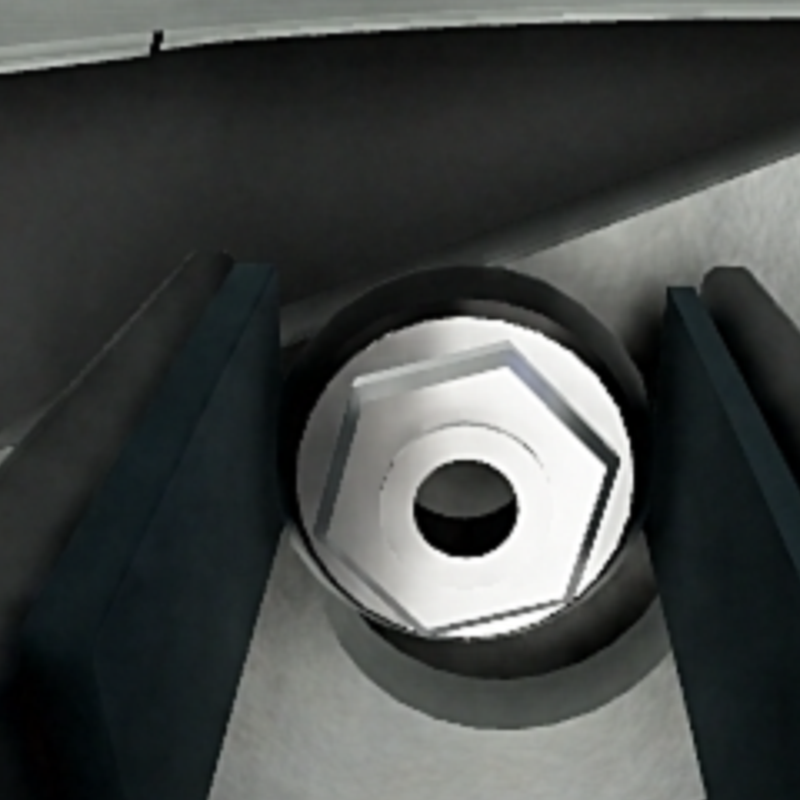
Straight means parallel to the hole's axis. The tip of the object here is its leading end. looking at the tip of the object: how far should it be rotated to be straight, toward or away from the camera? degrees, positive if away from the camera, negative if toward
-4°
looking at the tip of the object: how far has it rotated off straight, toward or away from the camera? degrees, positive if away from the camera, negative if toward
+4°
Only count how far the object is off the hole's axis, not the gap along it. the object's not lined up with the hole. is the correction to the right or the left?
to the right
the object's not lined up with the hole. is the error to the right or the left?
to the left
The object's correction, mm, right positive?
3 mm
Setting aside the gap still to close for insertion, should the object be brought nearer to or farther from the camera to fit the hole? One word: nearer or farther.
farther
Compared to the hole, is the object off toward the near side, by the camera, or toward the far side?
Toward the near side, 12 mm.
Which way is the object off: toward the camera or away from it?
Toward the camera, 12 mm.
